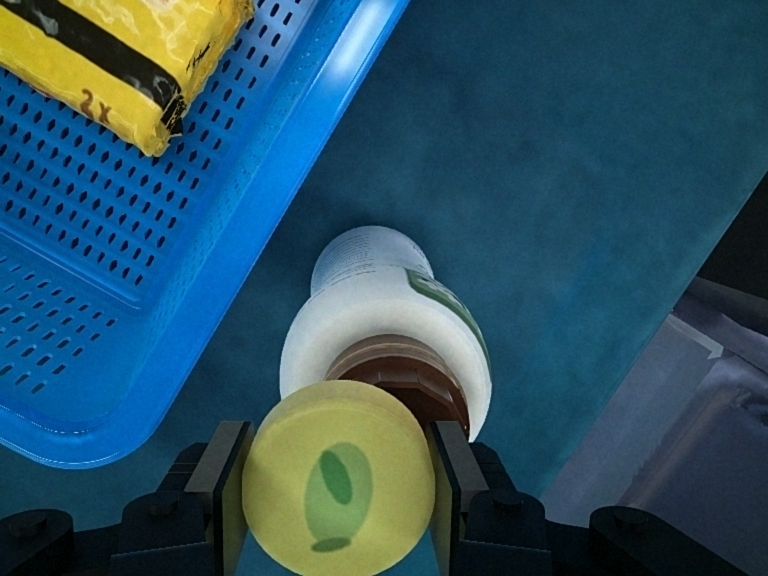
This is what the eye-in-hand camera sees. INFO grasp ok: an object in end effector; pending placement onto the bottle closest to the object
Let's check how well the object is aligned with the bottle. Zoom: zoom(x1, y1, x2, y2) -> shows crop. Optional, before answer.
zoom(180, 116, 640, 576)
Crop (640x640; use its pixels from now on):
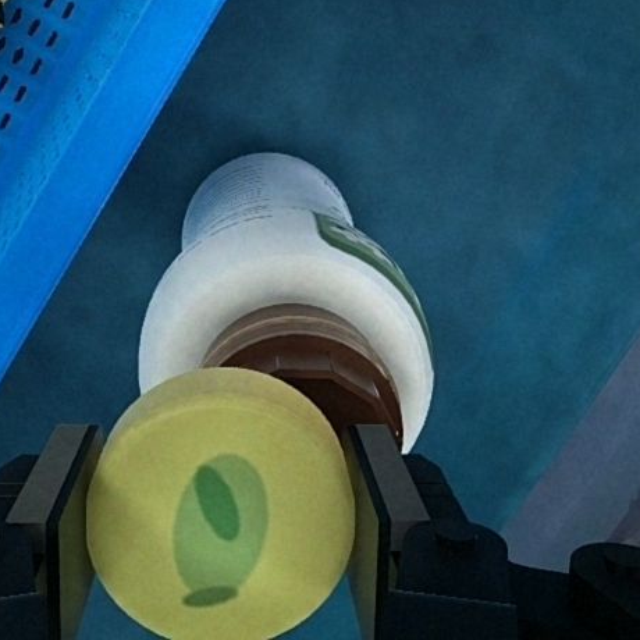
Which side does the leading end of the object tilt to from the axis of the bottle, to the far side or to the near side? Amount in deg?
0 deg
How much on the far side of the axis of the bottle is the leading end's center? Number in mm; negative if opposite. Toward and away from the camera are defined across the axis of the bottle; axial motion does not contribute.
0.5
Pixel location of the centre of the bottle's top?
(300, 465)
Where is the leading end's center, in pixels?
(223, 483)
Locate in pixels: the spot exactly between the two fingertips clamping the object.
(222, 495)
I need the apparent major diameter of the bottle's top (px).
204 px
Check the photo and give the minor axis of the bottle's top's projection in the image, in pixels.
190 px
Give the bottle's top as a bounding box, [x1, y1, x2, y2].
[198, 368, 401, 559]
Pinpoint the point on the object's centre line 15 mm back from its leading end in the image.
(220, 526)
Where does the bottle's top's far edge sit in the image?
(304, 560)
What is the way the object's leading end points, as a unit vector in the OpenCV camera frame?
[-0.04, -0.17, 0.98]
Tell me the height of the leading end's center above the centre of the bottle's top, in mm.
3.8 mm
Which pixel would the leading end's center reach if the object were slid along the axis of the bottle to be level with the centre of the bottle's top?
(223, 473)
